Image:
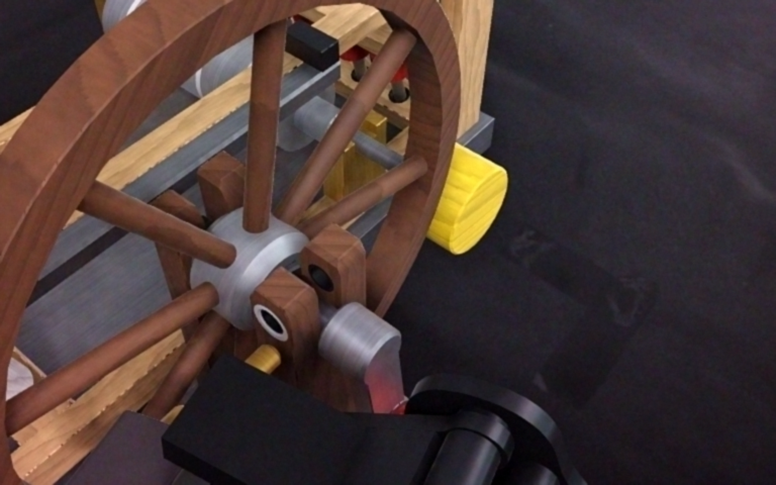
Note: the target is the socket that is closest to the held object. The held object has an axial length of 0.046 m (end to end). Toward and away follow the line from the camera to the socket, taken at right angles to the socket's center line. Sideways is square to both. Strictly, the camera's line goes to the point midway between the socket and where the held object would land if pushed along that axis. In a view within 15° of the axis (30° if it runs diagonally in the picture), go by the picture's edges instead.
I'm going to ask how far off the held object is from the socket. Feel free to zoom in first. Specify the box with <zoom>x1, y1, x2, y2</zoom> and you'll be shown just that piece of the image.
<zoom>240, 290, 350, 400</zoom>
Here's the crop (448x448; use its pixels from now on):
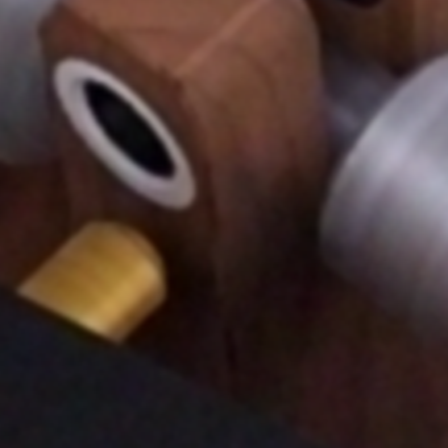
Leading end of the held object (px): (138, 249)
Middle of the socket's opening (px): (126, 133)
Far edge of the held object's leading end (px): (124, 261)
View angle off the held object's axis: 70 degrees
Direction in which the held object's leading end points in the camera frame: [0.62, -0.60, 0.51]
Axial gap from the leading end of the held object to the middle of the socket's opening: 3.2 mm
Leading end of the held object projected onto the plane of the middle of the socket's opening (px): (185, 205)
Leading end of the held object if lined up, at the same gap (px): (78, 176)
